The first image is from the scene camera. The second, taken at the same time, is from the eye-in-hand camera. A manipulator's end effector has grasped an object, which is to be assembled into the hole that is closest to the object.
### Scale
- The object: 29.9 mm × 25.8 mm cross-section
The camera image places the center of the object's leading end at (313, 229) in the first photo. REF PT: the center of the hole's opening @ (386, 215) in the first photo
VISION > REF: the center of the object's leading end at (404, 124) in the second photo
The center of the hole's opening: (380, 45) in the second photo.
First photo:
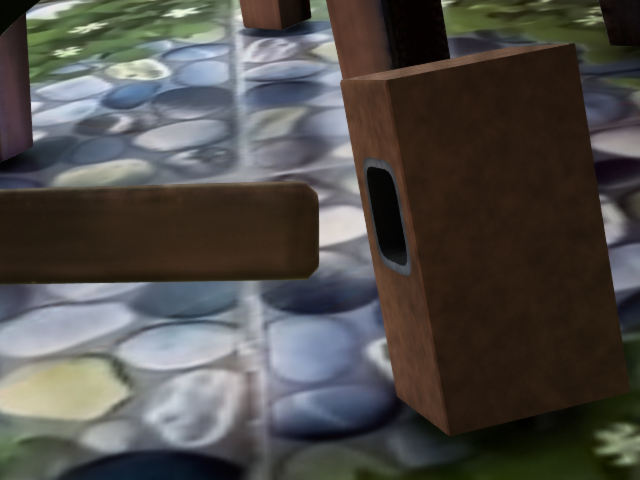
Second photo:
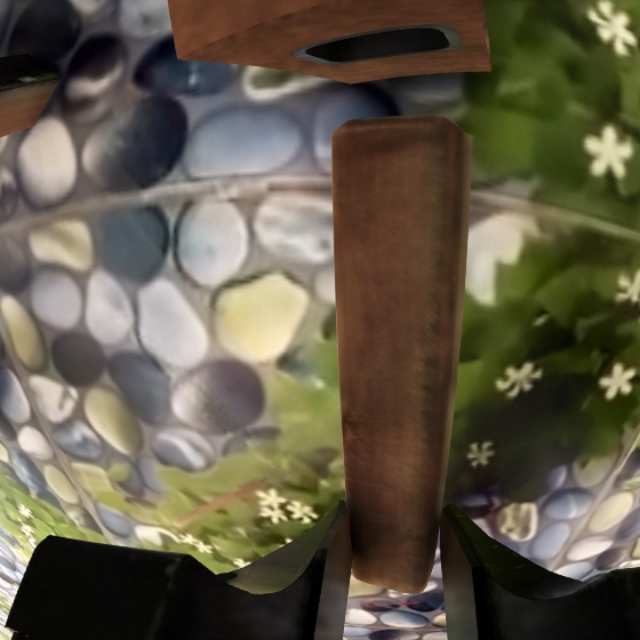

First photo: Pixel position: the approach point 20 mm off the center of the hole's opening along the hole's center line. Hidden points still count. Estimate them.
(316, 230)
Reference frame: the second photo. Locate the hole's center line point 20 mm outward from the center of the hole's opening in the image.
(390, 120)
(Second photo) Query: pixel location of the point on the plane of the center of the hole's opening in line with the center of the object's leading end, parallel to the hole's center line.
(394, 43)
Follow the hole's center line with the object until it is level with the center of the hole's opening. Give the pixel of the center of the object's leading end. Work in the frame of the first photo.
(389, 213)
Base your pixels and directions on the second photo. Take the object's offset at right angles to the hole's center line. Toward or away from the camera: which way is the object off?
Toward the camera
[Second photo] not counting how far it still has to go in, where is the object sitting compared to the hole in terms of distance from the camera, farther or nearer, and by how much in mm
nearer, 1.6 mm
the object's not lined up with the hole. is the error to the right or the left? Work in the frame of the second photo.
to the right
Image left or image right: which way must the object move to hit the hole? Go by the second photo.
Image left
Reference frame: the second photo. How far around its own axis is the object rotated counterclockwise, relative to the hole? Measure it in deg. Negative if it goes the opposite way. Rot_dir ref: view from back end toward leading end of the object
3
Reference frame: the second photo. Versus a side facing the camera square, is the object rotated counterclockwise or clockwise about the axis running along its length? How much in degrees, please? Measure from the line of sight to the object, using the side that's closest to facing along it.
counterclockwise, 15°
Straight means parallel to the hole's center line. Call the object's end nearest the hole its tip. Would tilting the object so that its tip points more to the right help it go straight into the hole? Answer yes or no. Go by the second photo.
no
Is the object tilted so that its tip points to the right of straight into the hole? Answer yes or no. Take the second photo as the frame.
yes
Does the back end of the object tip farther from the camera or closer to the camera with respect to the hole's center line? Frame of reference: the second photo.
closer
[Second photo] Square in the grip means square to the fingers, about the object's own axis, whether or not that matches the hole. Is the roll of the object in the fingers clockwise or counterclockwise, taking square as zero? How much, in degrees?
counterclockwise, 17°
